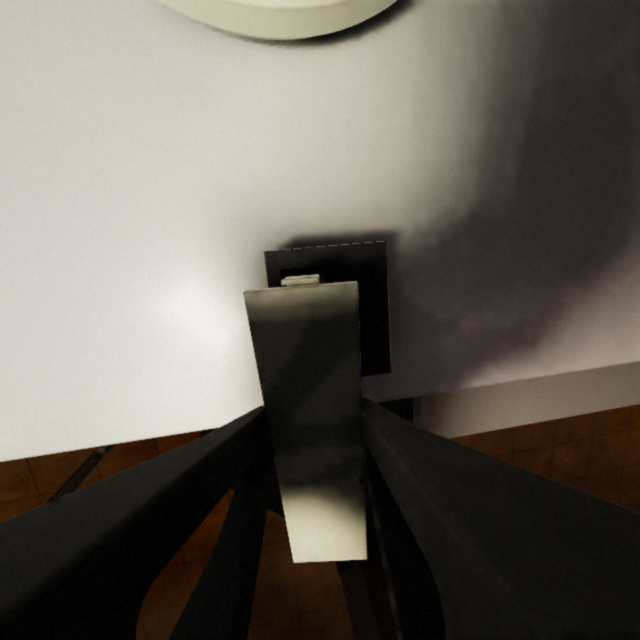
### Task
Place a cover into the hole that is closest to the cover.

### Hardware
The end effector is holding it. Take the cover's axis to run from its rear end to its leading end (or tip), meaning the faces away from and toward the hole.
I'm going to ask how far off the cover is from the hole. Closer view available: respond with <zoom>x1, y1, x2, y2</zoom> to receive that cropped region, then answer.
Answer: <zoom>240, 220, 350, 330</zoom>
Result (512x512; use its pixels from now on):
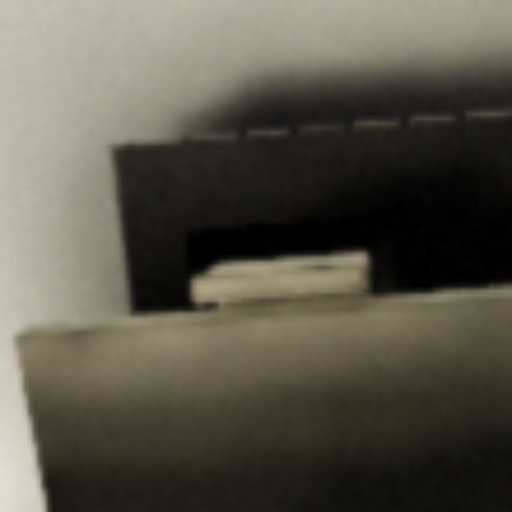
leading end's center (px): (295, 280)
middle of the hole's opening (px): (294, 291)
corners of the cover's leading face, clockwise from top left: (217, 259), (368, 246), (372, 302), (224, 314)
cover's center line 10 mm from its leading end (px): (285, 325)
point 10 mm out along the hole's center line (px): (309, 302)
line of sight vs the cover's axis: 14 degrees
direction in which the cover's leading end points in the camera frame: [0.00, -0.37, 0.93]
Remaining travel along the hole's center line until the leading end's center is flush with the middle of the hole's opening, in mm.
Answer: Unclear from nearly end-on: roughly 10 to 21 mm. A look from the side would settle it.
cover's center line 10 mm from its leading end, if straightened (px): (313, 292)
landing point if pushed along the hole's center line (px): (276, 268)
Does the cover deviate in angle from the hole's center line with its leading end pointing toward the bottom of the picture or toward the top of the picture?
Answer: up
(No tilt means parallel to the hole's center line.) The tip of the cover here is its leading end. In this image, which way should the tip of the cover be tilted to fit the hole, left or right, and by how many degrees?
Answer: Left, 9 degrees
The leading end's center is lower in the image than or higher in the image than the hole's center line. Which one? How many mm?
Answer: 2 mm higher
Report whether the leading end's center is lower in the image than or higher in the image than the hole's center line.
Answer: higher
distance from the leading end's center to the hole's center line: 2 mm
